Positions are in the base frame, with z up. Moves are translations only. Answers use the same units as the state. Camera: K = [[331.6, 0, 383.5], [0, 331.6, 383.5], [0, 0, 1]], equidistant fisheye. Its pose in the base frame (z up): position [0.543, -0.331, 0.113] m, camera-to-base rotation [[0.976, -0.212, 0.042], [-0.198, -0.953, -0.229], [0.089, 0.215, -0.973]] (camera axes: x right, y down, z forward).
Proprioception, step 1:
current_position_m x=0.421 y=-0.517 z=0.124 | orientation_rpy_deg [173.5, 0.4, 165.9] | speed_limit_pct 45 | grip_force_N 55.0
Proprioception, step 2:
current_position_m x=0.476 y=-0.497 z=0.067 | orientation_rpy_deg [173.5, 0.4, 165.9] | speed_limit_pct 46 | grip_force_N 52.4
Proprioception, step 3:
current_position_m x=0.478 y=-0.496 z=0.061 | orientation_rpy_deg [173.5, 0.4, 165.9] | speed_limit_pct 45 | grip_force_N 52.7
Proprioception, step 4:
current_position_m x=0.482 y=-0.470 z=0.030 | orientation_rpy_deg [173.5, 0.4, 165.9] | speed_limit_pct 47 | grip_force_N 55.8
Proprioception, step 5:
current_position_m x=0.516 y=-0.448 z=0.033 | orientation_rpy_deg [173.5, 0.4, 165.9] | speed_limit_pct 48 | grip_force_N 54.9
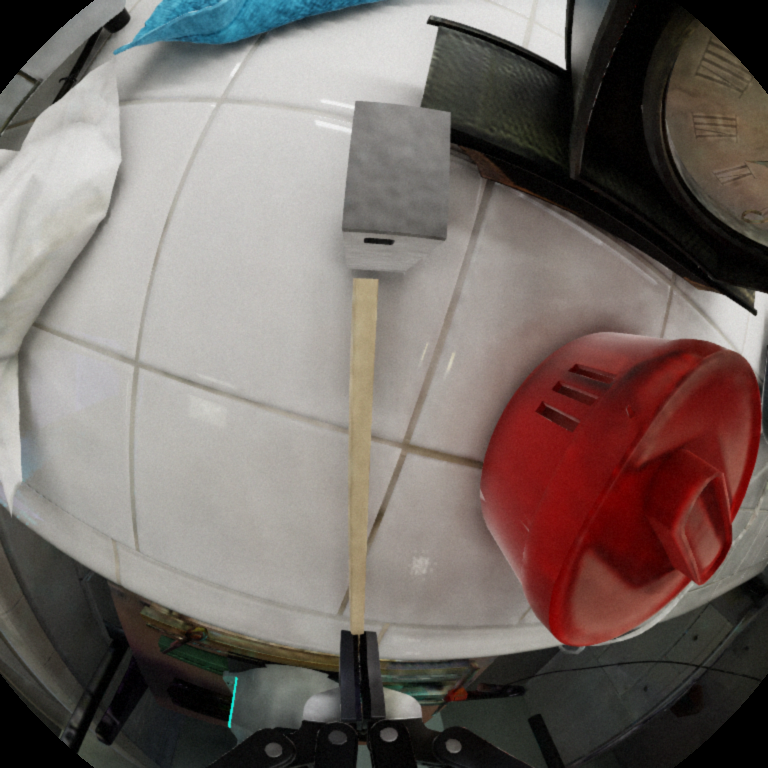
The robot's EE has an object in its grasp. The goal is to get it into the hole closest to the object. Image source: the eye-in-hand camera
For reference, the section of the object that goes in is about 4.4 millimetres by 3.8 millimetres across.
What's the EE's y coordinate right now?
-0.448 m

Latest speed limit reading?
48%

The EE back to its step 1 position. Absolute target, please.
x=0.421 y=-0.517 z=0.124
